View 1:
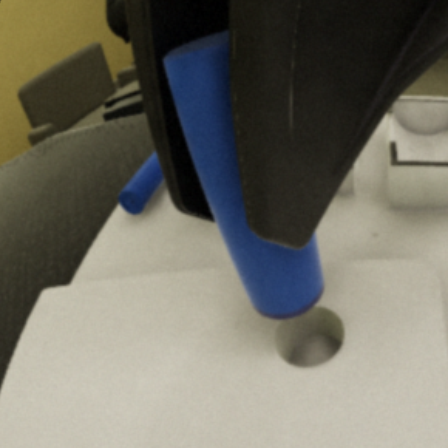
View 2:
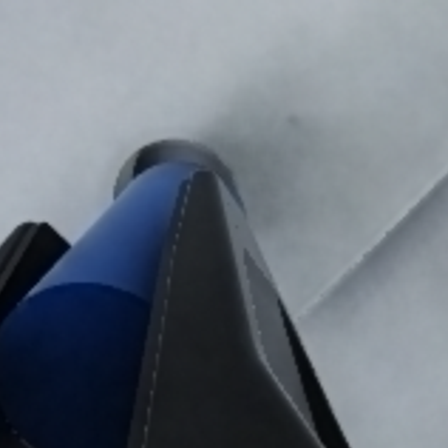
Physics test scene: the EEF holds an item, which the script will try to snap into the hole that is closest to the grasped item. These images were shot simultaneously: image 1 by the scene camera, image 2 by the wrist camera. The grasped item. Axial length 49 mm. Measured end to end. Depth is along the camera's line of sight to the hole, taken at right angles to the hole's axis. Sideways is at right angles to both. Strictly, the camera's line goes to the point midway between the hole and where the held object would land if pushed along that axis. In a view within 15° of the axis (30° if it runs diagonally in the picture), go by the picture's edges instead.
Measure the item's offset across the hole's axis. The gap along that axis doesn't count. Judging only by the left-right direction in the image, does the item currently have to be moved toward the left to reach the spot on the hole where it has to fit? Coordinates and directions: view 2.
Yes
